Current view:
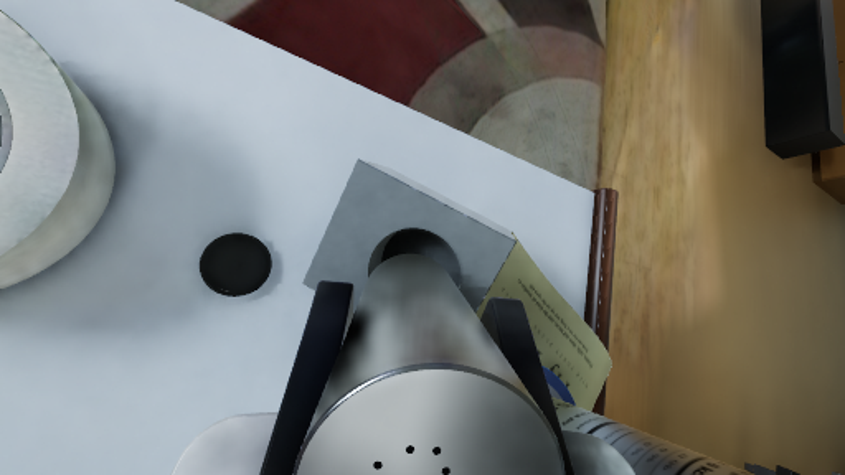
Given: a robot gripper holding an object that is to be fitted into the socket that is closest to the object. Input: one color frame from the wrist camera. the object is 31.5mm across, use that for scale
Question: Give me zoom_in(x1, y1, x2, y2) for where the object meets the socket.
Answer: zoom_in(220, 105, 590, 475)
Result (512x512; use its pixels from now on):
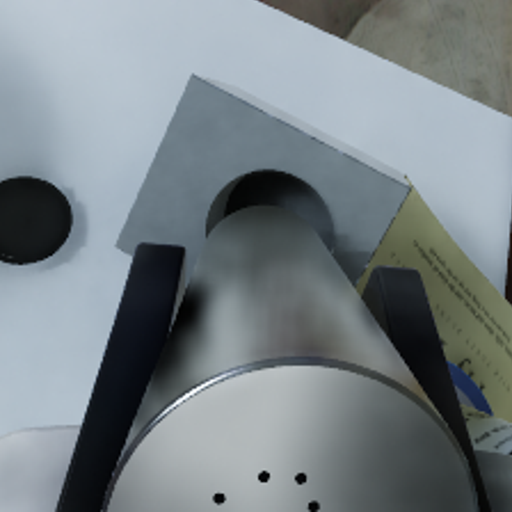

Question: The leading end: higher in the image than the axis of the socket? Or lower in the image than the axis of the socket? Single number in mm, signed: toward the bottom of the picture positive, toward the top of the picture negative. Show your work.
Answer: Leading end at [263, 268], socket at [268, 235]
Gap along the axis ≈ 7.4 mm
Pushed straight in, it lands at [269, 260]
Its miss has a component of 24.8 px toward the bottom of the picture
Scale that way ≈ 3.75 px/mm
Offset = 24.8 / 3.75 = 6.6 mm
=> 6.6

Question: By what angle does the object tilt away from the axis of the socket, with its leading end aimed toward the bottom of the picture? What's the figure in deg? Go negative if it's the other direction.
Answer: 1

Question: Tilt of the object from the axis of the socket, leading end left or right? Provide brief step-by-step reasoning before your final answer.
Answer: Leading end at [263, 268]
50 mm back along its center line: [275, 372]
If it were straight, that would be at [188, 375]
The difference has a component of 84.0 px right
At about 6.9 px/mm, that's 84.0 / 6.9 = 12.2 mm
Its rear end leans asin(12.2 / 50) = 14° that way, so its leading end points left
=> Left
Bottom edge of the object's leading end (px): [263, 330]
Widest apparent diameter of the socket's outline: 132 px
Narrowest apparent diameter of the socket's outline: 125 px
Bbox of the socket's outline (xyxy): [205, 169, 334, 298]
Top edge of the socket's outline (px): [268, 169]
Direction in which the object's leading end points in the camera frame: [-0.07, -0.11, 0.99]
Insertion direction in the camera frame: [0.18, -0.12, 0.98]
